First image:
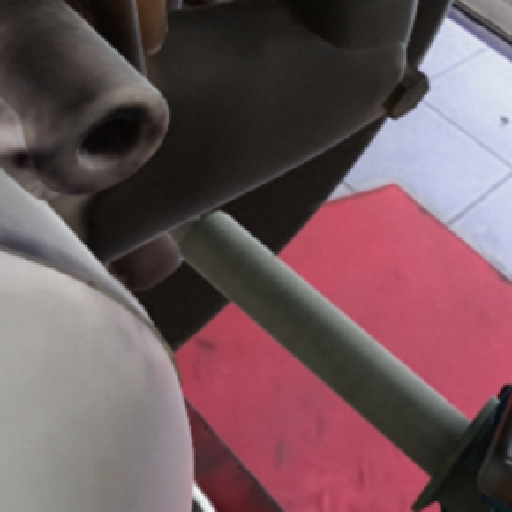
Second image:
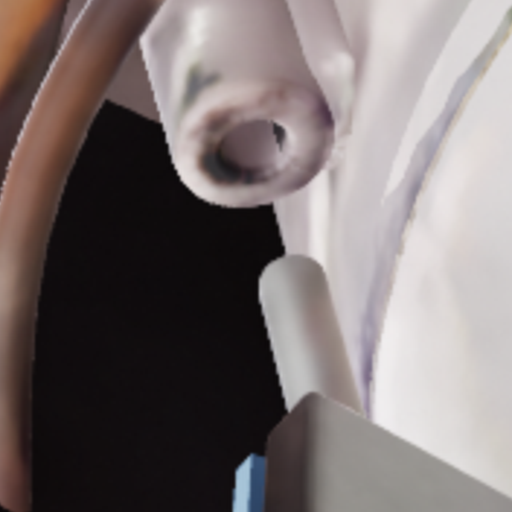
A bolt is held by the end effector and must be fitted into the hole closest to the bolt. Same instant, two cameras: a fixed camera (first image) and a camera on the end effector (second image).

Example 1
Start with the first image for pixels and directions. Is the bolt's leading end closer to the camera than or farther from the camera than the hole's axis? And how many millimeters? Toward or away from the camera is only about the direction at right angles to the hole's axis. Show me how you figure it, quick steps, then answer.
The first image: leading end at [199, 230], hole at [110, 143]
The second image: leading end at [291, 277], hole at [256, 149]
Let g be the gap along the axis, d the offset away from the first image's camera, and s the offset to the right in the first image
s ≈ 0.2 mm
In the first image it looks 12.3 mm out along the axis: 0.78 g + 0.63 d = 12.3
In the second image it looks 11.2 mm out along the axis: 0.7 g - 0.66 d - 0.27 s = 11.2
Solving: g = 15.9 mm, d = -0.2 mm
So: 0.2 mm closer

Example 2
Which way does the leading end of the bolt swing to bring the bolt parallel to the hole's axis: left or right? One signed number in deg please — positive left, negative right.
-4

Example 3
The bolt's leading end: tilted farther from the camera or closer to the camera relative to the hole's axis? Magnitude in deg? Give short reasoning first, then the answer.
If it were straight, the bolt would be seen about 59° from end-on
It's seen about 66° from end-on
Its back end leans 66 - 59 = 7° farther from the camera, so its leading end points closer to the camera
So: 7° closer

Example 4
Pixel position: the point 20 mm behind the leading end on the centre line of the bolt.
[342, 354]

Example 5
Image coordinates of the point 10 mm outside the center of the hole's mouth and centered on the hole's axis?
[163, 198]

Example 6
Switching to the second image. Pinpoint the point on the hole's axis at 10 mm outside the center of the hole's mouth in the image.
[279, 227]

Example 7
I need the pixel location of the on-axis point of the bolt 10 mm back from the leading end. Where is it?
[310, 353]

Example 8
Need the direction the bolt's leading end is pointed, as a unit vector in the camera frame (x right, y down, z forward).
[-0.14, -0.71, 0.69]

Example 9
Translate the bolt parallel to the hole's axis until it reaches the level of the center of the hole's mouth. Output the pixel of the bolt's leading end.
[253, 151]

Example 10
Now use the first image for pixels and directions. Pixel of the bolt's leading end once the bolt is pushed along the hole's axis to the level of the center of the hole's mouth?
[111, 141]
